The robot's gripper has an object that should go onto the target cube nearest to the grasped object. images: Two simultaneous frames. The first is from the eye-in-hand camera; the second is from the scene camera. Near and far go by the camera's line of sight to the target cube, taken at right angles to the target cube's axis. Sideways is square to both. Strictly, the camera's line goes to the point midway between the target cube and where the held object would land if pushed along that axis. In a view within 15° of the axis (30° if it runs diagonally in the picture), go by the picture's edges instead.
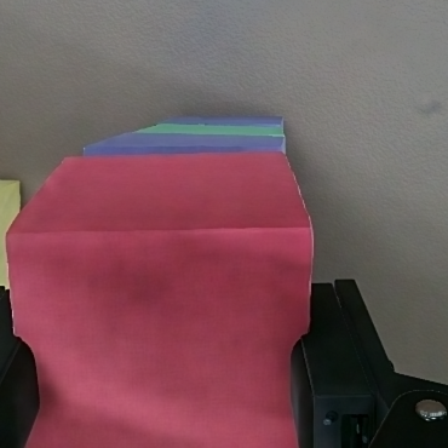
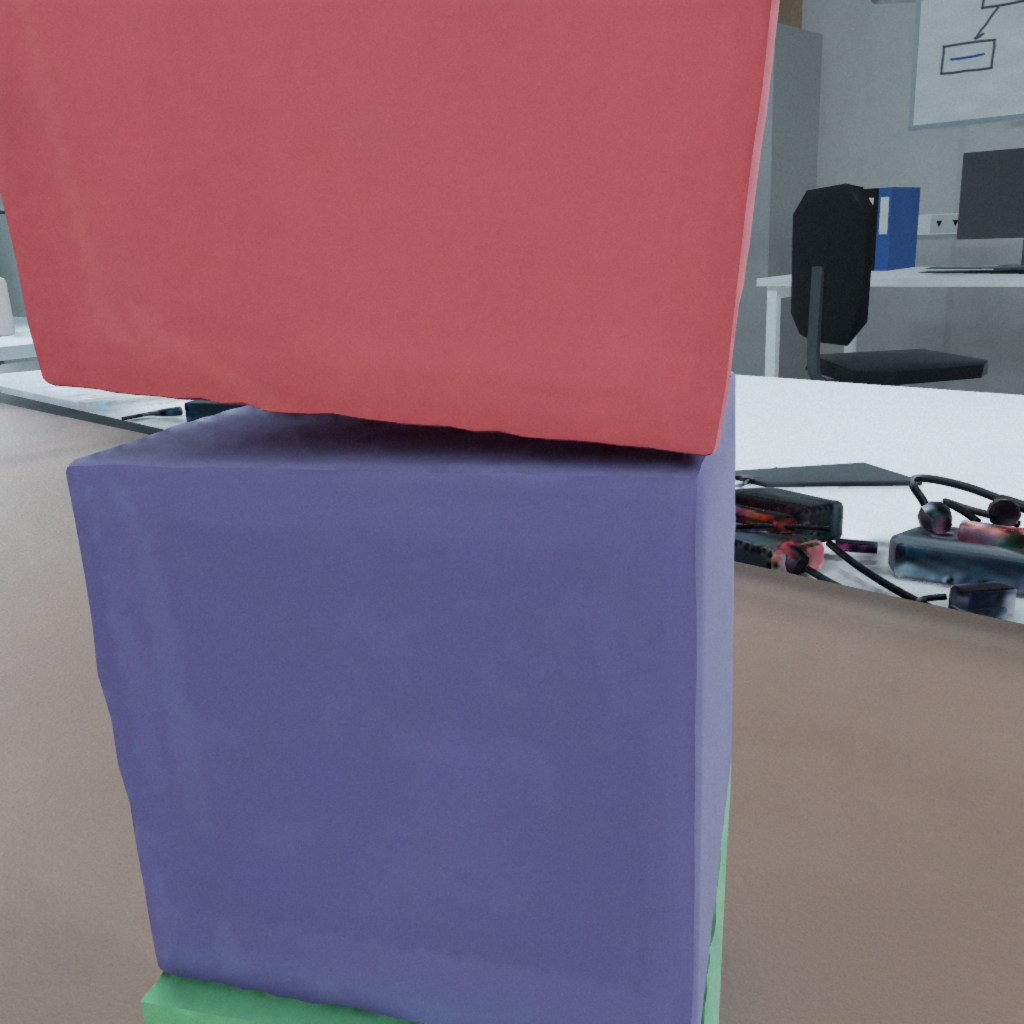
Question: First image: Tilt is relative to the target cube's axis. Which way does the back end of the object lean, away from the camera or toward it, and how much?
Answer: Away from the camera, 4.2 degrees.

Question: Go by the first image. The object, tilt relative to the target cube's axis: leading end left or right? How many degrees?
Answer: Left, 9.9°

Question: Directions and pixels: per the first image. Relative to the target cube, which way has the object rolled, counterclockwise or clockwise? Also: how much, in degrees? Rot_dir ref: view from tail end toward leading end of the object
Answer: Counterclockwise, 1.1°

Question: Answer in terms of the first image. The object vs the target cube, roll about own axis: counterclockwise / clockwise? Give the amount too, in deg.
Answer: Counterclockwise, 1.1°
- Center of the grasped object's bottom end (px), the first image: (177, 255)
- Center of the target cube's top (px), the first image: (181, 248)
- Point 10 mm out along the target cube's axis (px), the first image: (175, 256)
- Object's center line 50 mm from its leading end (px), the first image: (166, 350)
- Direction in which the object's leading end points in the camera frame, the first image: [-0.04, -0.18, 0.98]
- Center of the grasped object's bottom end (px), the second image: (456, 333)
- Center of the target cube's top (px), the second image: (459, 405)
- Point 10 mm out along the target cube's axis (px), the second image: (453, 316)
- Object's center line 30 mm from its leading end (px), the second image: (455, 30)
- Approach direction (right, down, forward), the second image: [0.04, 0.96, 0.28]
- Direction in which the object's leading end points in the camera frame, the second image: [-0.02, 0.90, 0.44]
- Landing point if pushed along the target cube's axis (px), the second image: (460, 406)
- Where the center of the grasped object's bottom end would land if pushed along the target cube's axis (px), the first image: (181, 248)

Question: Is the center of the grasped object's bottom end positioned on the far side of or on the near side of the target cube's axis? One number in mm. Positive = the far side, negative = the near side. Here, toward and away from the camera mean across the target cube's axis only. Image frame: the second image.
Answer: -0.2
